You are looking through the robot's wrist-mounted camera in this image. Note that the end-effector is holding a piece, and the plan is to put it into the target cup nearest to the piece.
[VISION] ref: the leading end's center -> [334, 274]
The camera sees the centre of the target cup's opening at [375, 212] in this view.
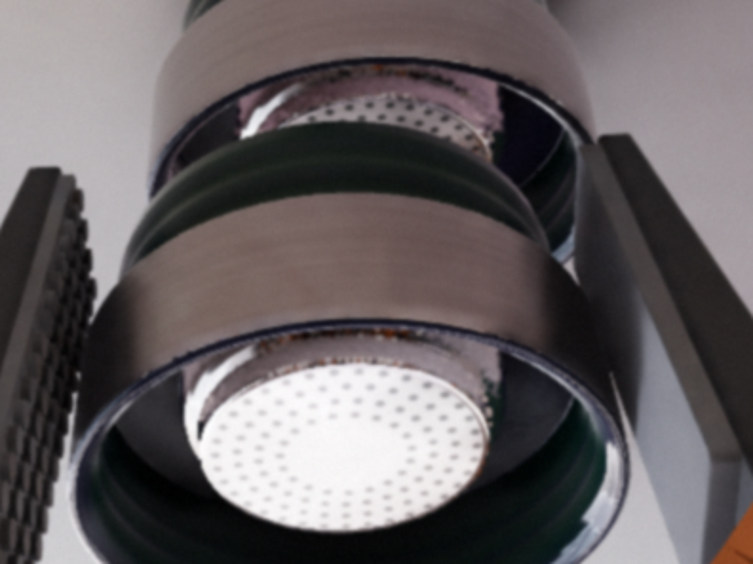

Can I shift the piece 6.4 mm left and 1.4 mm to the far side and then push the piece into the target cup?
Not yet. That move goes the wrong way. Swing the piece's rear end 9 deg to the far side, pivoting on its leading end. Move the piece 6.4 mm right and 1.4 mm to the far side. Then push it straight in.
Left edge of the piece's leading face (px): [127, 288]
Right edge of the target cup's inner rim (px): [594, 201]
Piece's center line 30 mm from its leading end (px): [346, 453]
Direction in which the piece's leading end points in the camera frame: [-0.03, -0.64, 0.77]
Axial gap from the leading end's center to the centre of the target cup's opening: 11.6 mm
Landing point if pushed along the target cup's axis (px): [332, 208]
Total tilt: 9 deg
